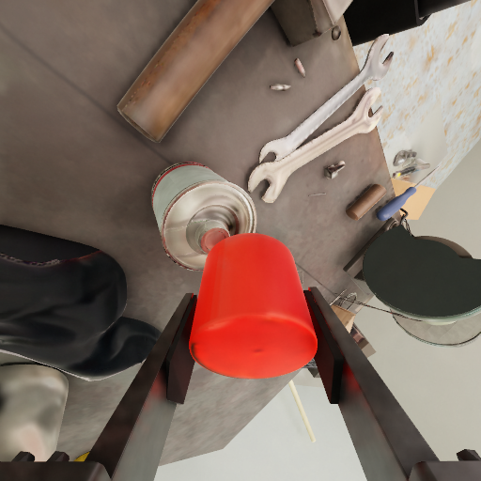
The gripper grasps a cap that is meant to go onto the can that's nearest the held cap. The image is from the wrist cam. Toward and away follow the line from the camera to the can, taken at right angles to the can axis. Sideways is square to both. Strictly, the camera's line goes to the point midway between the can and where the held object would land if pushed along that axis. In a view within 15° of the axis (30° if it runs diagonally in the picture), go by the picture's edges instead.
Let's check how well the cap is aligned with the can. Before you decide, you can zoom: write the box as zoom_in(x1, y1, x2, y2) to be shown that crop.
zoom_in(170, 210, 350, 390)
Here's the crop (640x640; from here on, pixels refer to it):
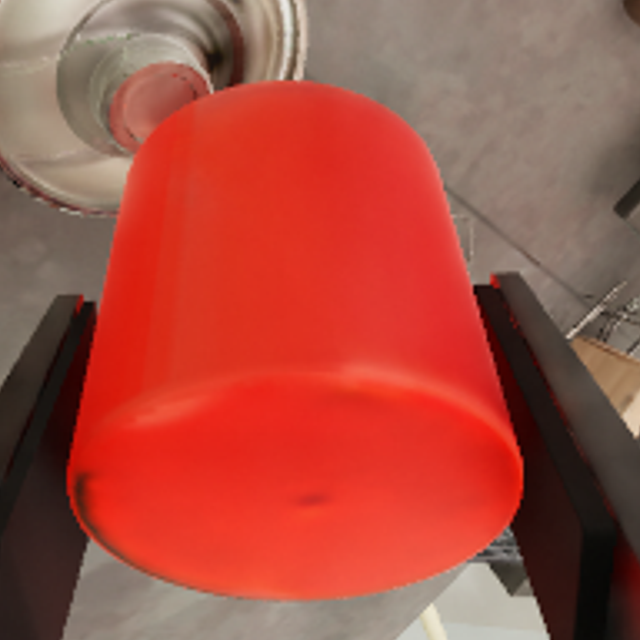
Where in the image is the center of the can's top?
[161, 110]
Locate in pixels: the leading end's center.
[281, 213]
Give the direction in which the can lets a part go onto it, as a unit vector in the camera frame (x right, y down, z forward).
[-0.42, -0.46, 0.78]
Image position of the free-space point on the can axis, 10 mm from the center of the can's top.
[179, 137]
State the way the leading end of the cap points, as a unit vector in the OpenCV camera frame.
[0.01, -0.58, 0.81]
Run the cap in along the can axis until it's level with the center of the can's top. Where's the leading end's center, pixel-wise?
[229, 146]
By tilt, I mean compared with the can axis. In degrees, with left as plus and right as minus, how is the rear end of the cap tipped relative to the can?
+25°
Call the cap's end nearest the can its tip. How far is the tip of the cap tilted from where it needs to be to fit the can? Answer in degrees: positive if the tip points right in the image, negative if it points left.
+25°
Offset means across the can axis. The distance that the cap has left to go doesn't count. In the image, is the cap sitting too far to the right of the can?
Yes
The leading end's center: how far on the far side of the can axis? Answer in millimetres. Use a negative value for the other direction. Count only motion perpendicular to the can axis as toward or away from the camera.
17
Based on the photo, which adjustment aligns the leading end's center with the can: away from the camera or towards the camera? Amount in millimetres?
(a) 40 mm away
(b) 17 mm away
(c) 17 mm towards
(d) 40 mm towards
c
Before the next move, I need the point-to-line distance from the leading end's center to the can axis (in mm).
18 mm
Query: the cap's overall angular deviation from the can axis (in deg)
26°
